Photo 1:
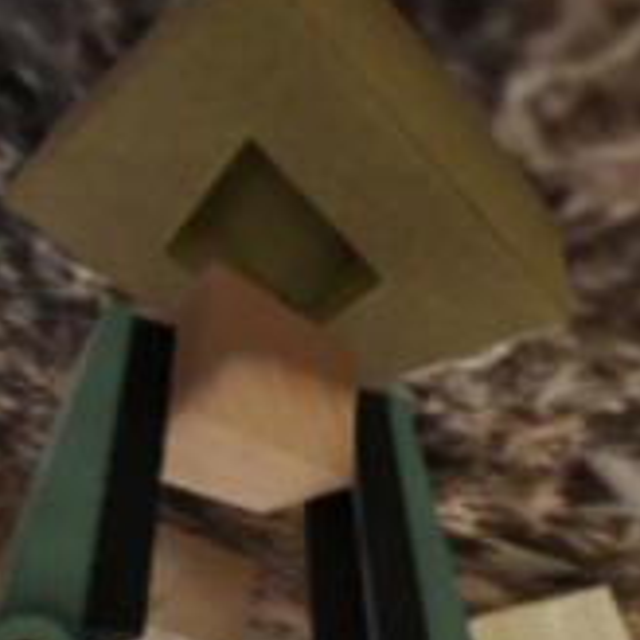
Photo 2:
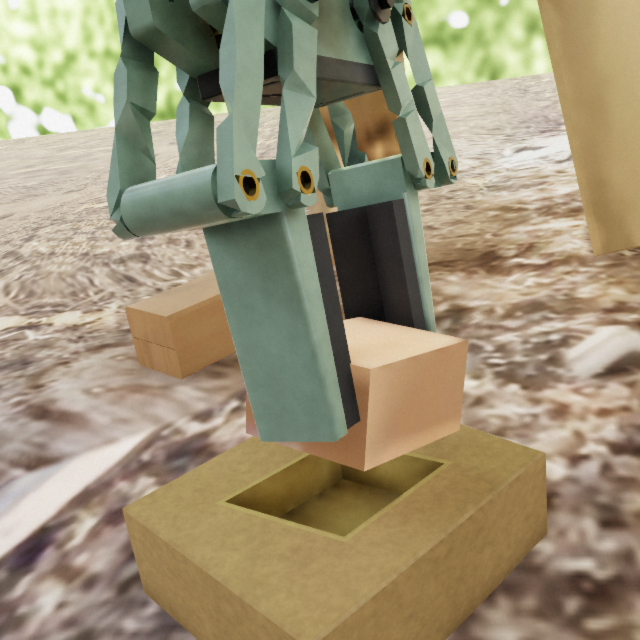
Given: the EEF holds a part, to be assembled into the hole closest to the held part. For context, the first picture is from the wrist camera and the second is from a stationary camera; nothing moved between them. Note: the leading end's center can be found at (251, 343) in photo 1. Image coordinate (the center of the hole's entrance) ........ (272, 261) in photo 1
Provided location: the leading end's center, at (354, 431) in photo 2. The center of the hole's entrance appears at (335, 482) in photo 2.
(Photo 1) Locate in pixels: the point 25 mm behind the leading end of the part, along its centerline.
(233, 467)
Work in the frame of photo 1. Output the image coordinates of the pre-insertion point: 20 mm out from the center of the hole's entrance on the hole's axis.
(251, 338)
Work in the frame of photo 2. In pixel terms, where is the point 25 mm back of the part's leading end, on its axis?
(359, 342)
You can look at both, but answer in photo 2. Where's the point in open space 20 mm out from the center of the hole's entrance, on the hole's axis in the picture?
(326, 419)
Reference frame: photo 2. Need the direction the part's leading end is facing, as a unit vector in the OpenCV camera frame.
[-0.04, 0.96, 0.27]
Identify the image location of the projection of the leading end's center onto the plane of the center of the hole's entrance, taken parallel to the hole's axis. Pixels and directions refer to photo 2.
(361, 482)
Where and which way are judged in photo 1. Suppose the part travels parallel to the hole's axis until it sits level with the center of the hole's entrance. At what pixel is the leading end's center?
(267, 284)
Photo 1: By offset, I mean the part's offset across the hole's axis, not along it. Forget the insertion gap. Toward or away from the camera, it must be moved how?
Toward the camera
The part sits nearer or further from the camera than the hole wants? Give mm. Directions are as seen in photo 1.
Further, 7.2 mm.
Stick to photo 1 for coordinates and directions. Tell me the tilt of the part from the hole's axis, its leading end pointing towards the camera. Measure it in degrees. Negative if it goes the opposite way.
8
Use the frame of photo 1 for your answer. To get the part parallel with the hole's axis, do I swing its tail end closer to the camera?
yes
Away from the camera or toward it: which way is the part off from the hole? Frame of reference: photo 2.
toward
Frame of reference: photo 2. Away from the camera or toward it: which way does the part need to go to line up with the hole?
away
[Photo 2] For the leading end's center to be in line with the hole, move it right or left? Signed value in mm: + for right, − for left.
-7.0
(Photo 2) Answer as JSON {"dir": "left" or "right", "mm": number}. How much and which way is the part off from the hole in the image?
{"dir": "right", "mm": 7.0}
